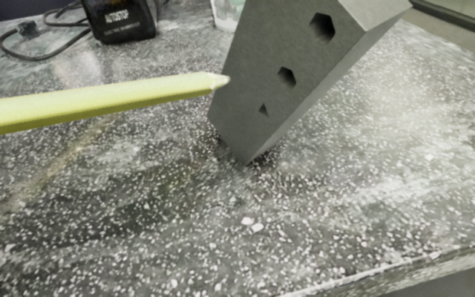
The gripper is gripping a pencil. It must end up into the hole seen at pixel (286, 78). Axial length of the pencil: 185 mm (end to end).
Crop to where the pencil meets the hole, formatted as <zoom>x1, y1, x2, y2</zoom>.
<zoom>160, 0, 360, 200</zoom>
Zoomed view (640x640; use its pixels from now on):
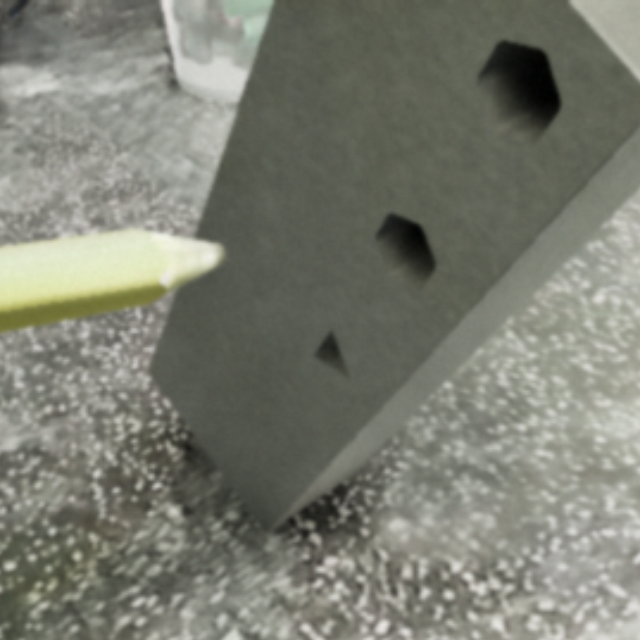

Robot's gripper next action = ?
Tilt the pencil's tail end 13 degrees down in the image and 9 degrees away from the camera, pivoting on its leading end. Move the pencil 10 mm down in the image and 3 mm toward the camera. Then guide it straight in.
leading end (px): (221, 253)
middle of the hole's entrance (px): (404, 251)
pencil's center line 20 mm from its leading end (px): (71, 278)
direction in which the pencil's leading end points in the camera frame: [0.77, -0.27, 0.58]
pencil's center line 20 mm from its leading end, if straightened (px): (77, 325)
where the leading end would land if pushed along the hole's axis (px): (357, 185)
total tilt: 16 degrees
